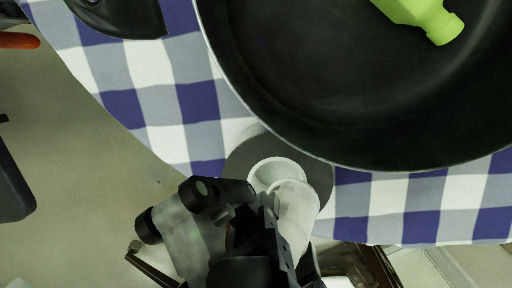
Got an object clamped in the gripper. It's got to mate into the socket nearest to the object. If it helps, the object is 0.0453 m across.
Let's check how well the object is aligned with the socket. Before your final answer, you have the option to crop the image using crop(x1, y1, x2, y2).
crop(220, 120, 360, 260)
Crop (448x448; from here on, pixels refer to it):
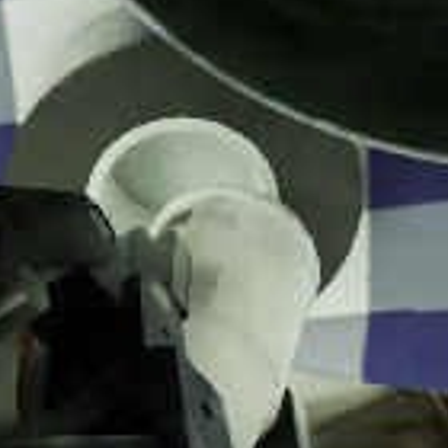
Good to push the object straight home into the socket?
No. Swing the object's back end 14° to the right and 6° further from the camera, pivoting on its leading end. Move the object 11.9 mm to the left and 2.0 mm nearer to the camera. Then push it straight in.
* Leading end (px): [230, 262]
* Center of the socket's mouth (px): [181, 205]
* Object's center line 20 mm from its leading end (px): [216, 302]
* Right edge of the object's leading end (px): [319, 265]
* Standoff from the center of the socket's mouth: 28.2 mm
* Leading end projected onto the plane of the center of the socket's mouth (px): [222, 208]
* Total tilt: 15°
